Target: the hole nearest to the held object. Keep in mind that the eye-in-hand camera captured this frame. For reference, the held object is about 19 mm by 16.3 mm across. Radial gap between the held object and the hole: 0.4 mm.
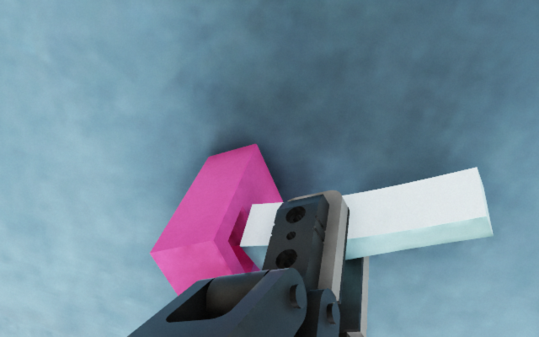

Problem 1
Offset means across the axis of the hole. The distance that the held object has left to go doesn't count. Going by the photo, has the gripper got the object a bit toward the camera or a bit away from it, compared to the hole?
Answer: A bit away from the camera, 6 mm.
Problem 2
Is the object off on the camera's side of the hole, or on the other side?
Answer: the other side
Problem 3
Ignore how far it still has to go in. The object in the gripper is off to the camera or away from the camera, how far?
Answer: Away from the camera, 6 mm.
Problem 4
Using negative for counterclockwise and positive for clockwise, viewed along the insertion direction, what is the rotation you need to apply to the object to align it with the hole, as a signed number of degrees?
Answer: +11°
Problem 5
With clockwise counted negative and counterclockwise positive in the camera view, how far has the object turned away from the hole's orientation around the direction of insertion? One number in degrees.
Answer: +11°
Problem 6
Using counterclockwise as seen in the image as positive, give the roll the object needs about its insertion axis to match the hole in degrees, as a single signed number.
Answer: -11
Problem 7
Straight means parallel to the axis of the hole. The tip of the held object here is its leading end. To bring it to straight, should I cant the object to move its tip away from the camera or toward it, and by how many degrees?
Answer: Tip toward the camera, 7°
